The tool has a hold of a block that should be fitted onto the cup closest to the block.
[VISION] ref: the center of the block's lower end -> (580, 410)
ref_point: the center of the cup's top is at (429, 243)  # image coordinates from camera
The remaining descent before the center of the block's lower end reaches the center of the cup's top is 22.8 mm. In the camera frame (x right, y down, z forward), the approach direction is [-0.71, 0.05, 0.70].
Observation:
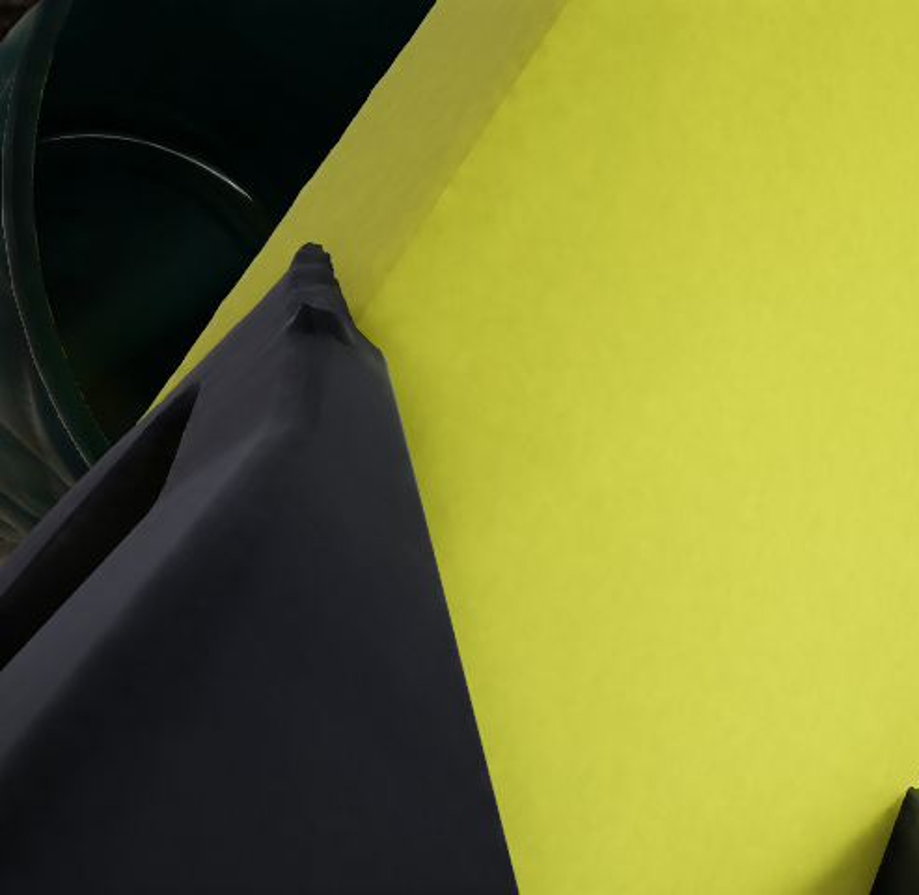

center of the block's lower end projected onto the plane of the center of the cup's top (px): (436, 424)
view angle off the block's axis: 38.7°
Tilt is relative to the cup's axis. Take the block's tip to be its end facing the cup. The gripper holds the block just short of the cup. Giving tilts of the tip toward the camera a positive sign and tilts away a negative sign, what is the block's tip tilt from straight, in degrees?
-6.3°
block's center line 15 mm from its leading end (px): (688, 409)
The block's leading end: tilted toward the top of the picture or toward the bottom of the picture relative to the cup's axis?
up
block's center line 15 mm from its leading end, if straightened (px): (699, 398)
